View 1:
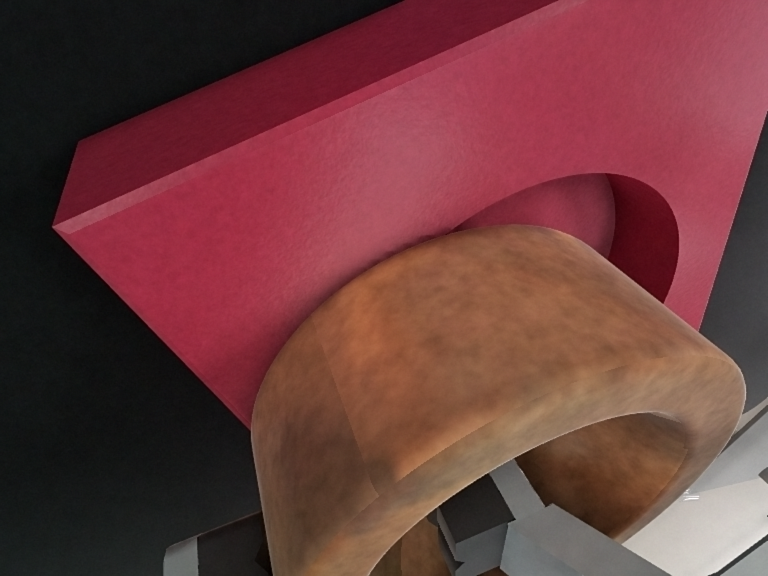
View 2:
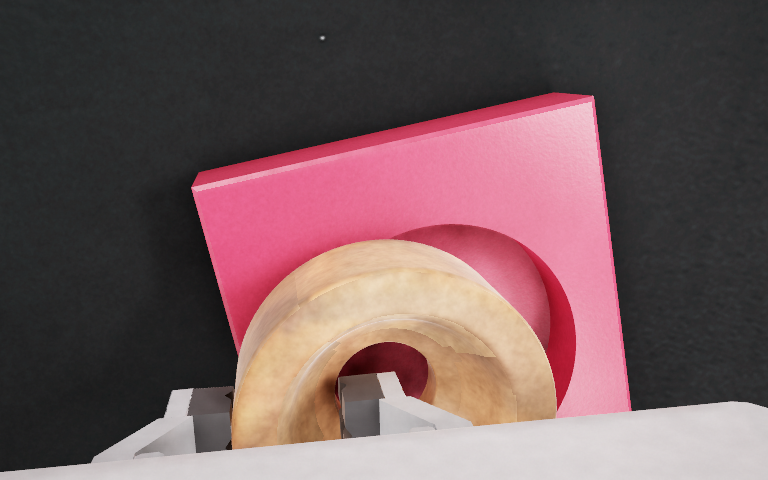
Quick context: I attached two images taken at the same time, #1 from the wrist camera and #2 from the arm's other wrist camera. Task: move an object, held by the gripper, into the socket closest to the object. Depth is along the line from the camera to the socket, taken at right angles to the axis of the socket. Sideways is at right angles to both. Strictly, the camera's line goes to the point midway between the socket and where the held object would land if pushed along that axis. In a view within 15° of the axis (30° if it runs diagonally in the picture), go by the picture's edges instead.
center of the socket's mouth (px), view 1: (521, 348)
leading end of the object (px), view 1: (445, 388)
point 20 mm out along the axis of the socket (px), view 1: (584, 423)
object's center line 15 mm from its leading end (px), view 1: (481, 449)
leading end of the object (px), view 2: (380, 375)
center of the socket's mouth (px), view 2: (444, 361)
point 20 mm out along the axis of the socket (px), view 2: (464, 392)
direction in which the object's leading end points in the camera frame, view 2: [-0.16, -0.23, 0.96]
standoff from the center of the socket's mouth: 1 mm
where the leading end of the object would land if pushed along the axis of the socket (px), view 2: (380, 373)
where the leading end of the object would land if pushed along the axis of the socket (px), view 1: (443, 385)

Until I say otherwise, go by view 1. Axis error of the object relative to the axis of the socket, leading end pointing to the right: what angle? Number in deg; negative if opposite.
1

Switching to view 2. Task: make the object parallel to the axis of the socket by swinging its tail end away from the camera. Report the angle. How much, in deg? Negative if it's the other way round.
1

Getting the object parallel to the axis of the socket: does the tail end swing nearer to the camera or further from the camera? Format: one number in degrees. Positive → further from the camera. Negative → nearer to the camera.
1

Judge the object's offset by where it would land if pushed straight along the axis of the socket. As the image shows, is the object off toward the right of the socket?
No

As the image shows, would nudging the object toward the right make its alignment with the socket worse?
No

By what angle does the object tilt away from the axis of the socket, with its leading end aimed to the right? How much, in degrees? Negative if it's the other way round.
1
